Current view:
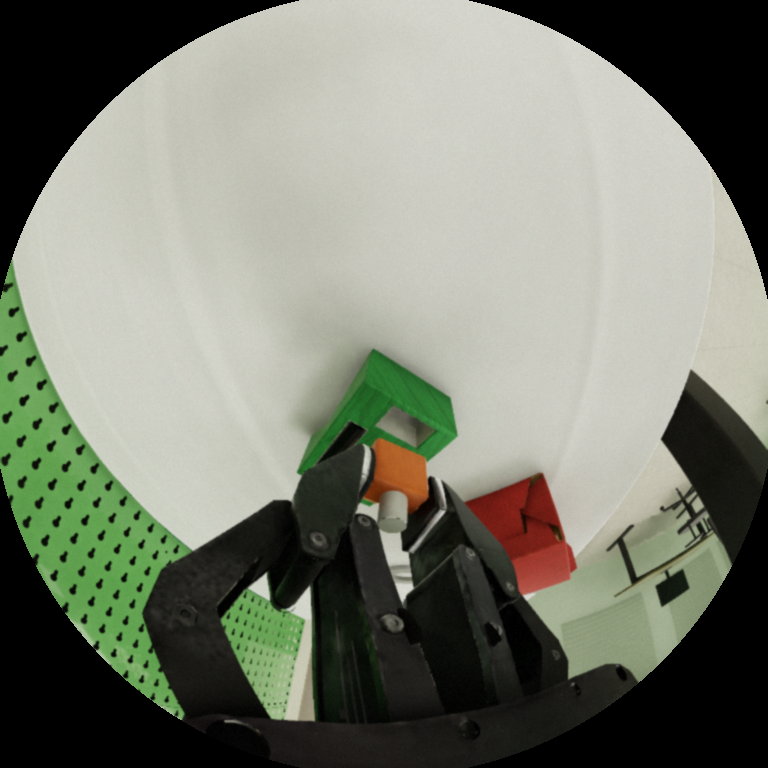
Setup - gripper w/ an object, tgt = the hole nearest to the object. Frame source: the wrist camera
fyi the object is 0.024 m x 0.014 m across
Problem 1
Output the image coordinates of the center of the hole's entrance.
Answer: (405, 428)
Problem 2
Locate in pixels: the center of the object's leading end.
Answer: (396, 456)
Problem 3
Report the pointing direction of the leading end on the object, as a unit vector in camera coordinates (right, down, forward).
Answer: [0.07, -0.44, 0.90]
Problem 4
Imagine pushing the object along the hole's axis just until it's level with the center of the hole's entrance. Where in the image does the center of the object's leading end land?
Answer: (398, 422)
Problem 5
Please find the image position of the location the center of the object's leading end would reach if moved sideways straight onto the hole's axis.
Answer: (404, 462)
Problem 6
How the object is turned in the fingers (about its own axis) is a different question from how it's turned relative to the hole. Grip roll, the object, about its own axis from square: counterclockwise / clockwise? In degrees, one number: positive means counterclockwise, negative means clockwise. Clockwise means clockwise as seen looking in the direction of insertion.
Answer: +3
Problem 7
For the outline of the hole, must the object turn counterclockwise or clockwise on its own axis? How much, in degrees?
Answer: 7 degrees clockwise
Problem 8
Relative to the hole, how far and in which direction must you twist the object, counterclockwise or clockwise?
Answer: Twist it 7° clockwise.
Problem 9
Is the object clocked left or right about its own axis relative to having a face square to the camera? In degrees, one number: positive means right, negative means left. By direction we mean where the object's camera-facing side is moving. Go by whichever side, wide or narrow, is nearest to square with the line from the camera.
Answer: +26
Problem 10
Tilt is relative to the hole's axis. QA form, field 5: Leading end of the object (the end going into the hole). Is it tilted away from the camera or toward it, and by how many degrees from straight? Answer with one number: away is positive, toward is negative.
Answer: 6°
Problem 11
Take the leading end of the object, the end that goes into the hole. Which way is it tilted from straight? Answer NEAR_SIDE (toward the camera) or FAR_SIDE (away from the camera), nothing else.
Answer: FAR_SIDE
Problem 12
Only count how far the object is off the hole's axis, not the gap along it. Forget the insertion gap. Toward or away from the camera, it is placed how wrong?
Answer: Too much toward the camera
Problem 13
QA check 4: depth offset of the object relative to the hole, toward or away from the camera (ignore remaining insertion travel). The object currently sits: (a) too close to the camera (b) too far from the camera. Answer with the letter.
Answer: a
